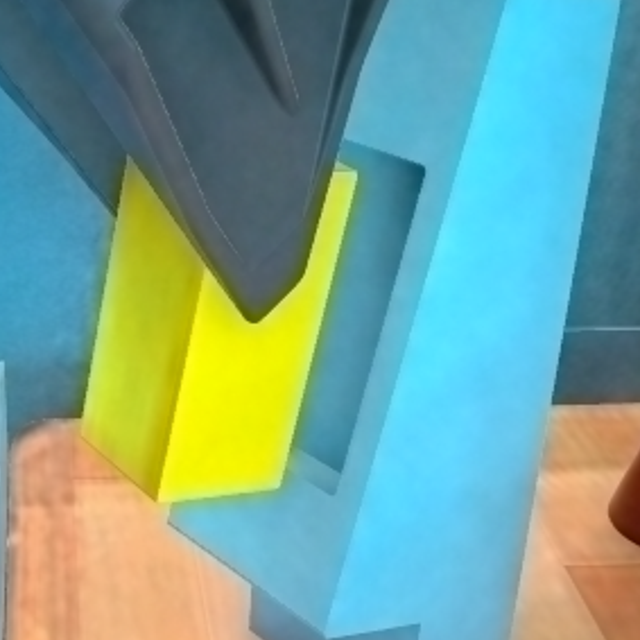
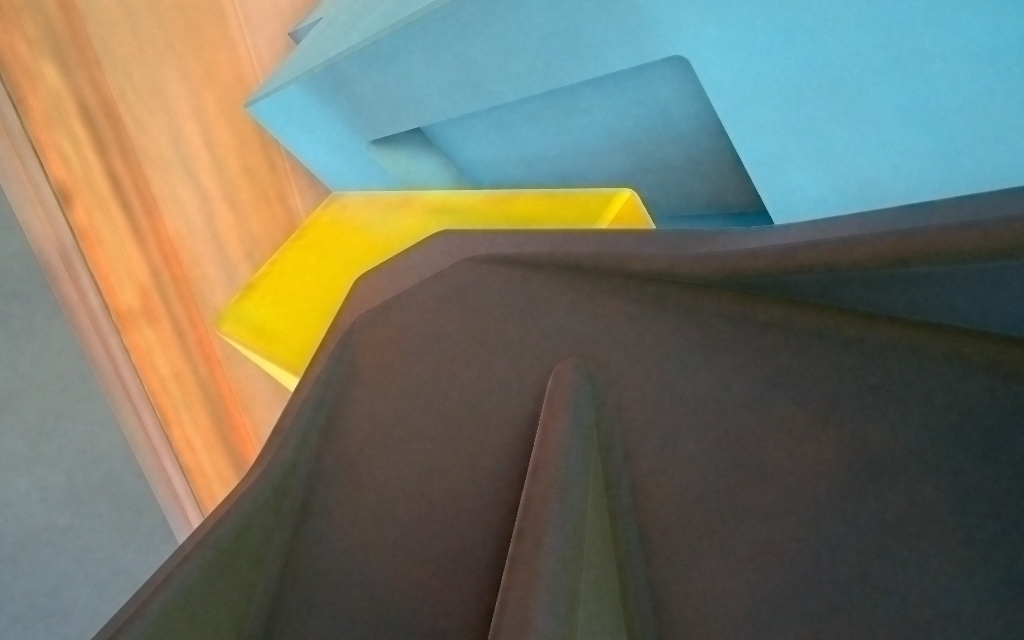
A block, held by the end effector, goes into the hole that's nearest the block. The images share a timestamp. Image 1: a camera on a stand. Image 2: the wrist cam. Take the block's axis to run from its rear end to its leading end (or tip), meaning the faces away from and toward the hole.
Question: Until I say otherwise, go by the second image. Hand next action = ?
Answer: Swing the block's rear end 5° right, pivoting on its leading end. Twist it 2° counterclockwise, as seen from its rear end. Then push it straight in.
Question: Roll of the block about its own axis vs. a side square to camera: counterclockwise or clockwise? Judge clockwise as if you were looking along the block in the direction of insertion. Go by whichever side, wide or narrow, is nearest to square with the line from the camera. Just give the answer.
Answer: clockwise
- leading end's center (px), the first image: [271, 310]
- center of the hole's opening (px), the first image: [320, 312]
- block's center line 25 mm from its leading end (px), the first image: [156, 317]
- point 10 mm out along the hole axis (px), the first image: [279, 313]
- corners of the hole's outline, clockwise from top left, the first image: [305, 125], [427, 166], [334, 498], [230, 434]
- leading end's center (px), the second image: [504, 266]
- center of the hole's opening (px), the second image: [543, 197]
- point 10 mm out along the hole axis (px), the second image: [508, 252]
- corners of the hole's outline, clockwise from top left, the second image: [360, 143], [684, 51], [800, 273], [478, 265]
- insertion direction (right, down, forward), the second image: [0.49, -0.80, 0.33]
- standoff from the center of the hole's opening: 12.4 mm
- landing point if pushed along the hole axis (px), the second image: [548, 198]
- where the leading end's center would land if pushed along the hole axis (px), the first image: [321, 308]
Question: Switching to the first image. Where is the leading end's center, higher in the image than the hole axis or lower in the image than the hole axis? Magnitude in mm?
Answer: higher, 0.7 mm
